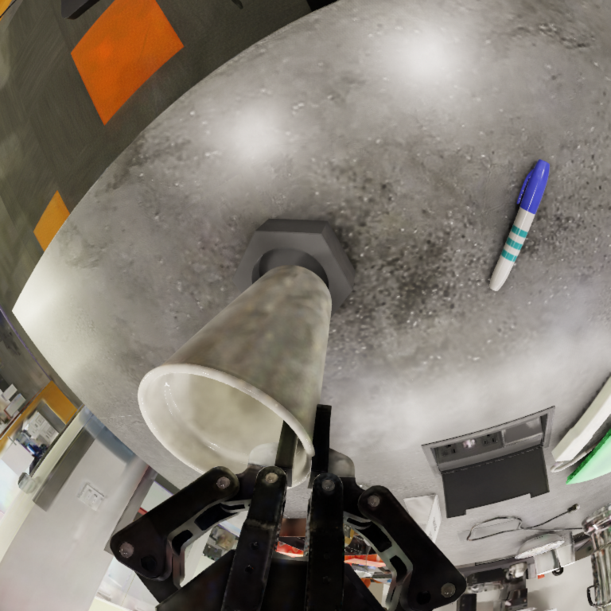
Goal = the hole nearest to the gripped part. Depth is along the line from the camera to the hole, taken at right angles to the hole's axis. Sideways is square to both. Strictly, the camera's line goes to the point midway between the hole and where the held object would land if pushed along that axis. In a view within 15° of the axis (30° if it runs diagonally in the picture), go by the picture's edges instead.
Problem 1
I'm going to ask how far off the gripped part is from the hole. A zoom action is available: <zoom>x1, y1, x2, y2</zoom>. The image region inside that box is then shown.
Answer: <zoom>110, 230, 450, 570</zoom>
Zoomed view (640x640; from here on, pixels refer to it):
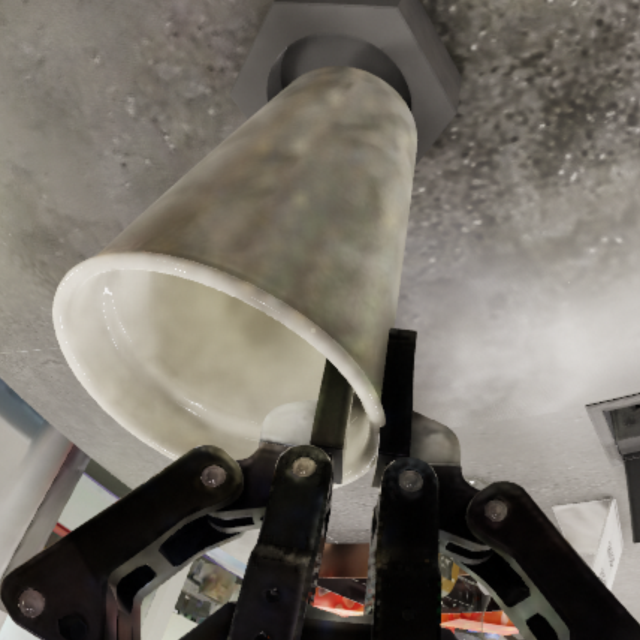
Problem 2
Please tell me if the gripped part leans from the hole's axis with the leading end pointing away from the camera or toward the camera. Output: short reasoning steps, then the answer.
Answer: If it were straight, the gripped part would be seen about 34° from end-on
It's seen about 31° from end-on
Its tail end leans 34 - 31 = 3° toward the camera, so its leading end points away from the camera
=> Away
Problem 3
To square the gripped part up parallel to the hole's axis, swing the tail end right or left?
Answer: Right
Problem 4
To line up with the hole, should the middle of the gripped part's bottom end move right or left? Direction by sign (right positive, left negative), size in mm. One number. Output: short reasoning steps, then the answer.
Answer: Leading end at [345, 133], hole at [337, 102]
Gap along the axis ≈ 26.8 mm
Pushed straight in, it lands at [358, 105]
Its miss has a component of 19.6 px right
Scale that way ≈ 2.06 px/mm
Offset = 19.6 / 2.06 = 9.5 mm
=> -9.5
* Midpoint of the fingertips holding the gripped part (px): [372, 348]
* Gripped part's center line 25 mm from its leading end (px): [330, 160]
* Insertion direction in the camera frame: [0.20, -0.52, 0.83]
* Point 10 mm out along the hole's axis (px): [332, 112]
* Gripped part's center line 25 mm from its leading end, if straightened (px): [330, 164]
